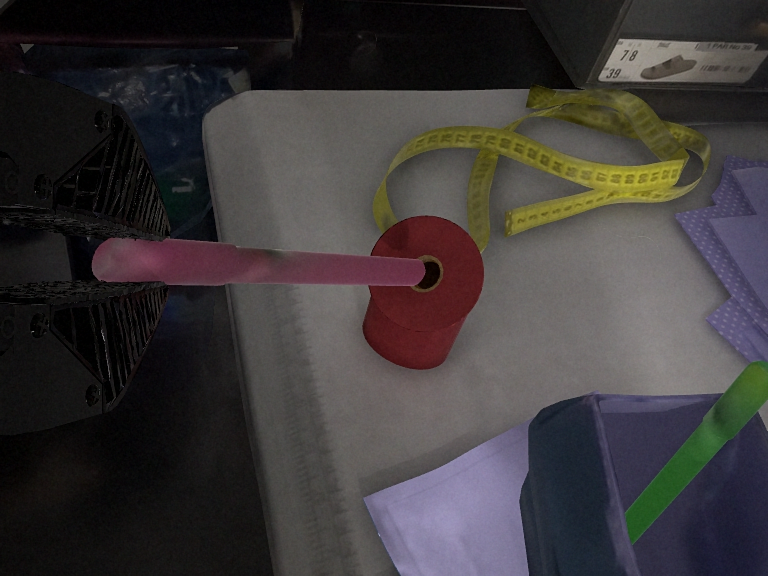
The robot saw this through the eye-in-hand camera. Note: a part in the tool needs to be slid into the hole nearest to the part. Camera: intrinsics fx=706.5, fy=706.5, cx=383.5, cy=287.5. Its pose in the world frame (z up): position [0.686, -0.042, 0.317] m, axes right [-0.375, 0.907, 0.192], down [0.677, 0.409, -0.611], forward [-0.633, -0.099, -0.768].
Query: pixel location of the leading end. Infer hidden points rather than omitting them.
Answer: [418, 272]
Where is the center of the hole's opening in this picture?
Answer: [425, 273]
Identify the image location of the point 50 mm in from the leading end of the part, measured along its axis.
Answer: [339, 268]
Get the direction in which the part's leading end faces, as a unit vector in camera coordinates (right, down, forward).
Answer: [0.60, 0.01, 0.80]
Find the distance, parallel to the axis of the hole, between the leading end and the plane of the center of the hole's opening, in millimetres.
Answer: Hard to tell from nearly end-on: probably 10 to 41 mm. A look from the side would settle it.
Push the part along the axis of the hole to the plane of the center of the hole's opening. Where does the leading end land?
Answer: [420, 273]
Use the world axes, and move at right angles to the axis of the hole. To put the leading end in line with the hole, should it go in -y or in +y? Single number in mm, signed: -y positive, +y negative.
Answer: -1.8
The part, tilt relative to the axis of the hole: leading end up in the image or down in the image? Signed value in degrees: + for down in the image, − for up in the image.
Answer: 1
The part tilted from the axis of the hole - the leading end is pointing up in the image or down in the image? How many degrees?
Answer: down, 1°
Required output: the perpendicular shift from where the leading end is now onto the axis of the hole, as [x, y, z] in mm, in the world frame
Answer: [-0.3, 1.8, 0.3]
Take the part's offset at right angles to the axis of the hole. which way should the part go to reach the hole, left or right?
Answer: right
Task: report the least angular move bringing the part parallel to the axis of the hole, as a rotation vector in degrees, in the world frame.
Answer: [-21, -12, 19]
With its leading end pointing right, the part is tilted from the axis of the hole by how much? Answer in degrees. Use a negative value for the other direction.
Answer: 31
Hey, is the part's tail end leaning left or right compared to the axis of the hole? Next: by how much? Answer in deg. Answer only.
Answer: left, 31°
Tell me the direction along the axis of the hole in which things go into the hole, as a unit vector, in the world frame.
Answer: [-0.67, 0.00, -0.74]
